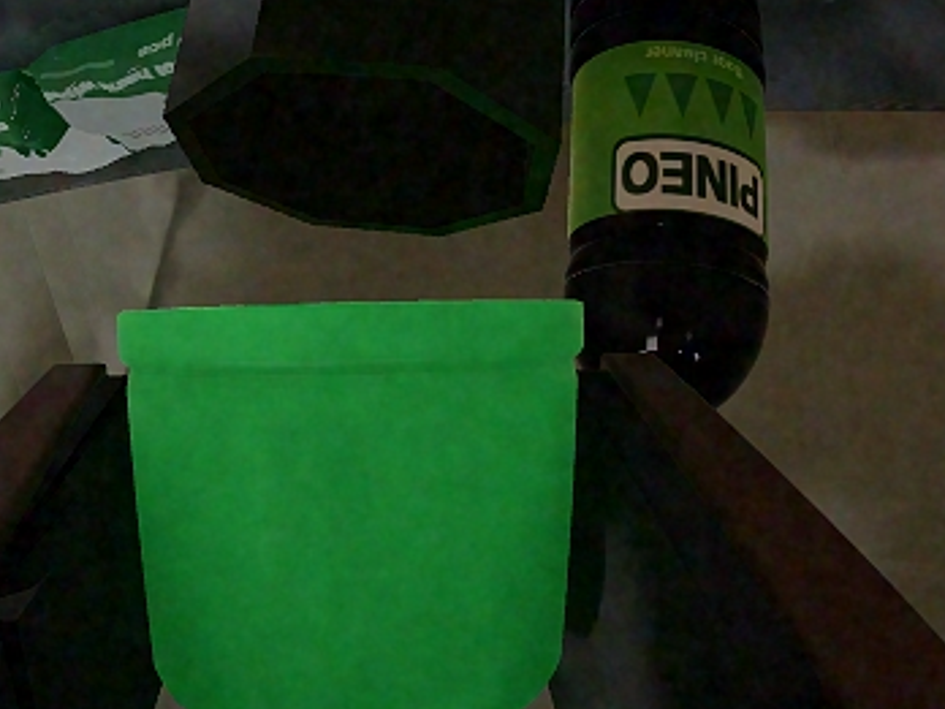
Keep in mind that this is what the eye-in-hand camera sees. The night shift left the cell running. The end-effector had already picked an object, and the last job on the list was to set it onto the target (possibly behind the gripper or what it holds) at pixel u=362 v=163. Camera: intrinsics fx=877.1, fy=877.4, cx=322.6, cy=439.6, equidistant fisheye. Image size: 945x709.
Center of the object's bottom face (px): [349, 302]
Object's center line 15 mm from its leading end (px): [355, 525]
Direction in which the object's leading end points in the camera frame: [-0.03, -0.99, -0.16]
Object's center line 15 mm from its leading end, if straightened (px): [319, 530]
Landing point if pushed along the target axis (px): [363, 200]
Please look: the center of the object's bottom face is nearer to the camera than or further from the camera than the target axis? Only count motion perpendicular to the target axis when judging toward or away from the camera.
Further
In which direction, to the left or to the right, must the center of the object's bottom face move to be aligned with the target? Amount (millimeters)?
0.4 mm left
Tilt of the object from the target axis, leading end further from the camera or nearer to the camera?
Nearer
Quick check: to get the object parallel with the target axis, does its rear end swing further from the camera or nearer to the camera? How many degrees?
16 deg nearer
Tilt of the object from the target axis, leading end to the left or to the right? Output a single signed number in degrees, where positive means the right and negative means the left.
-9
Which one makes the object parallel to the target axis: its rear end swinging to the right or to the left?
Left
